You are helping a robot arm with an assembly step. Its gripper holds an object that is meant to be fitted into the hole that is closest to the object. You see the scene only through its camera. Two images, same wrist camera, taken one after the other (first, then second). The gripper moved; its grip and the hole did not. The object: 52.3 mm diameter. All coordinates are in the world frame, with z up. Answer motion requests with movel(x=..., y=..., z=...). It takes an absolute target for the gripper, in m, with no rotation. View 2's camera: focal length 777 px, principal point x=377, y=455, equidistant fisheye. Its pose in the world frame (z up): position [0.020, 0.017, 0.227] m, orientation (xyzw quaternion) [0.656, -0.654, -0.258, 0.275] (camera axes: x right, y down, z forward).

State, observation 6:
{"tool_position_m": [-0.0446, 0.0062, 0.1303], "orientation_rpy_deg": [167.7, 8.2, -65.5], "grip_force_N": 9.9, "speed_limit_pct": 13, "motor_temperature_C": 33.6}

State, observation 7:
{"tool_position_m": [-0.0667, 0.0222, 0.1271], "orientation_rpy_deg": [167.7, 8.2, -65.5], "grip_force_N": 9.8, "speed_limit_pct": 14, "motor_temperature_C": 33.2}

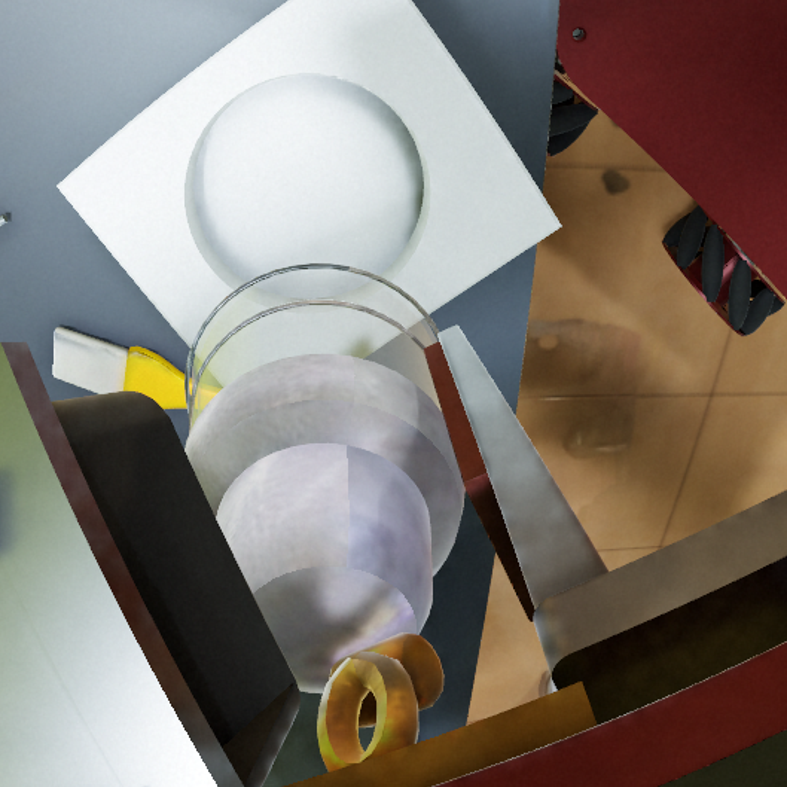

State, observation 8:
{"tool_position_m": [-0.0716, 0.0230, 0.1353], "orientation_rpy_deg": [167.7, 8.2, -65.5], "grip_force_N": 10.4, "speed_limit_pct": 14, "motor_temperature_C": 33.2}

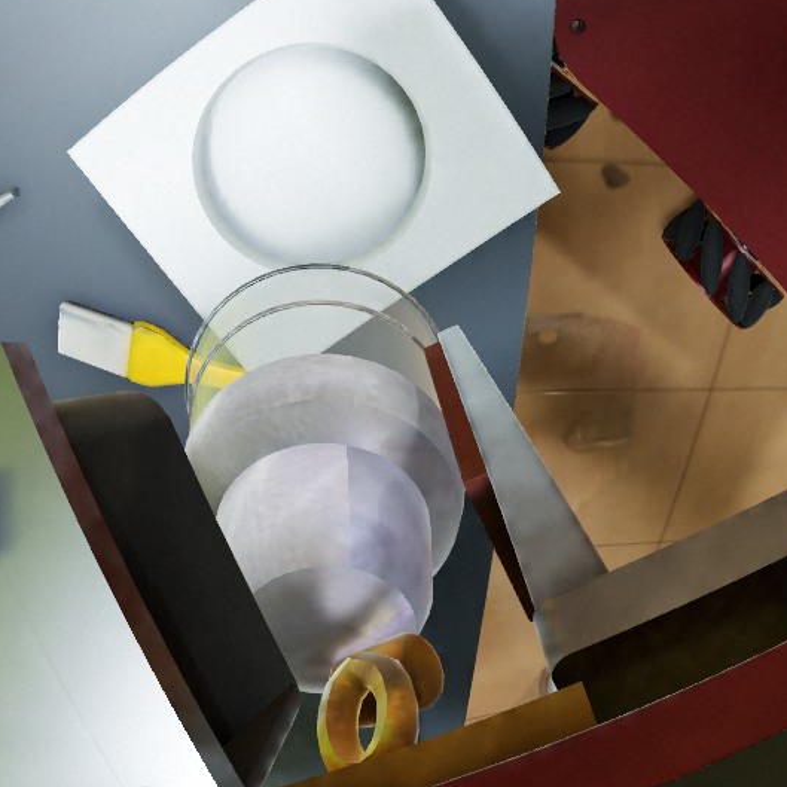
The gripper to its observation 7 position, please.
movel(x=-0.0667, y=0.0222, z=0.1271)
